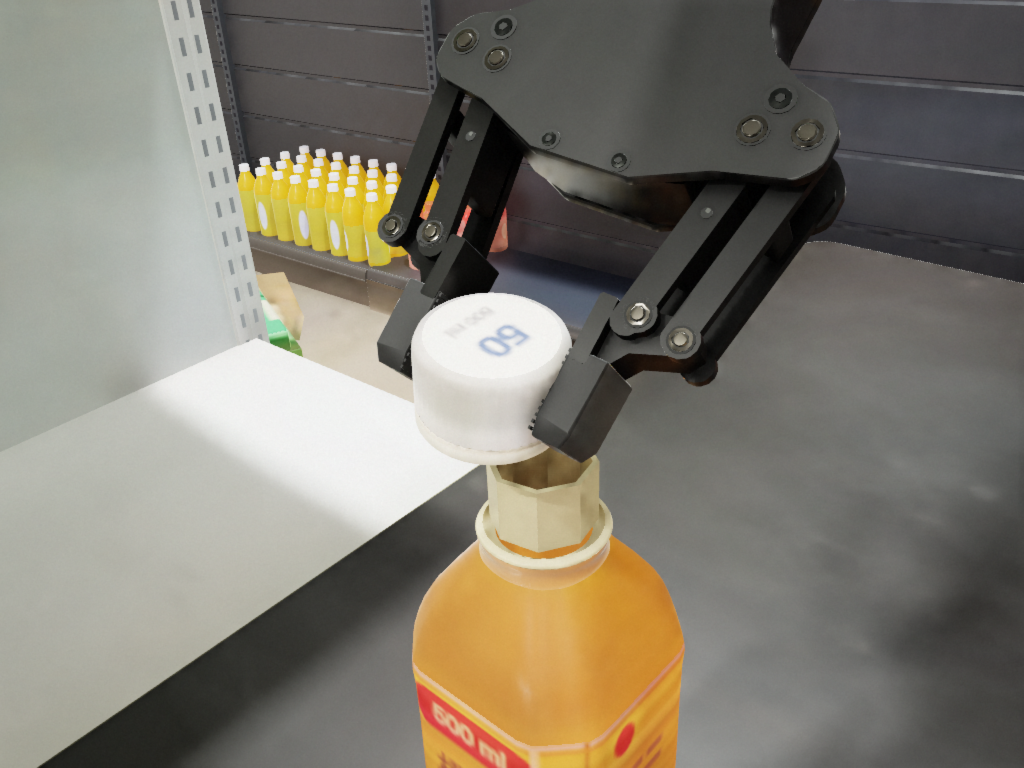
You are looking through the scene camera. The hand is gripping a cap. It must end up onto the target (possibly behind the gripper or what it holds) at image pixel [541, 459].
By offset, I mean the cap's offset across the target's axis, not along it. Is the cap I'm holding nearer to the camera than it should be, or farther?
It's nearer than it should be.

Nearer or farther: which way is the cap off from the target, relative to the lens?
Nearer

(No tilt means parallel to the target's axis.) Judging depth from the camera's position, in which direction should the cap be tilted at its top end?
Away from the camera's position

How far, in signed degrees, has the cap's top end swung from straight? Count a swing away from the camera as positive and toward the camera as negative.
-10°

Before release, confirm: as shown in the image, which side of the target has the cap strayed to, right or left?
Left

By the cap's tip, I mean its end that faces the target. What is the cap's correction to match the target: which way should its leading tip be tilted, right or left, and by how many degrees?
Right, 3 degrees

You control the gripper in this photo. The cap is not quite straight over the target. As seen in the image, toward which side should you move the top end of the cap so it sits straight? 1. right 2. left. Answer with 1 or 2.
2
